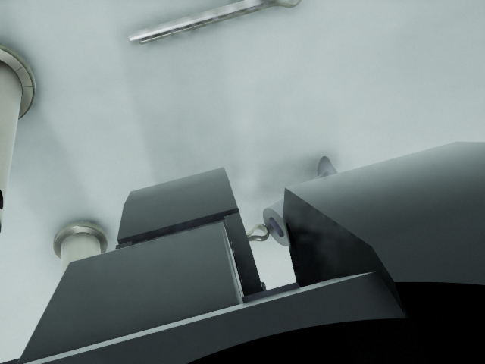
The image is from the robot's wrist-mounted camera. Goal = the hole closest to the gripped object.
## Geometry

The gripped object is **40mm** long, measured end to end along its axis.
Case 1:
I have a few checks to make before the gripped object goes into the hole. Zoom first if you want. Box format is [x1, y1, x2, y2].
[210, 190, 310, 290]
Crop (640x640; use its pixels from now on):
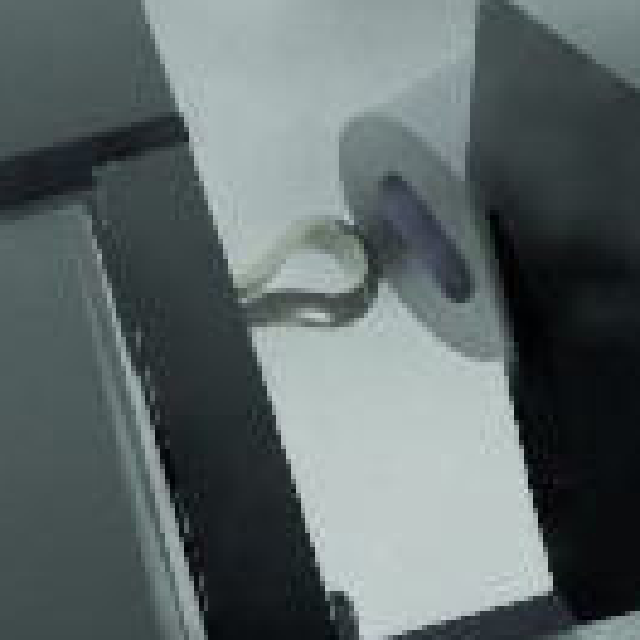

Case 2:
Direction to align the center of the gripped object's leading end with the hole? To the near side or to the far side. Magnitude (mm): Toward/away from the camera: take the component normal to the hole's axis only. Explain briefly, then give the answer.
Leading end at [373, 253], hole at [425, 238]
Gap along the axis ≈ 0.1 mm
Pushed straight in, it lands at [374, 252]
Its miss has a component of 50.8 px to the far side
Scale that way ≈ 7.73 px/mm
Offset = 50.8 / 7.73 = 6.6 mm
So: near side, 6.6 mm

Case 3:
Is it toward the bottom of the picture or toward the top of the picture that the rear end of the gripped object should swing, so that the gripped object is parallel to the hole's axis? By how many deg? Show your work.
Leading end at [373, 253]
10 mm back along its center line: [215, 312]
If it were straight, that would be at [230, 343]
The difference has a component of 34.0 px toward the top of the picture
At about 18.68 px/mm, that's 34.0 / 18.68 = 1.8 mm
Its rear end leans asin(1.8 / 10) = 10° that way, so its leading end points toward the bottom of the picture
So: down, 10°

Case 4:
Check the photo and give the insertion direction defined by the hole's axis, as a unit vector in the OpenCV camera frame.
[0.79, -0.45, 0.42]
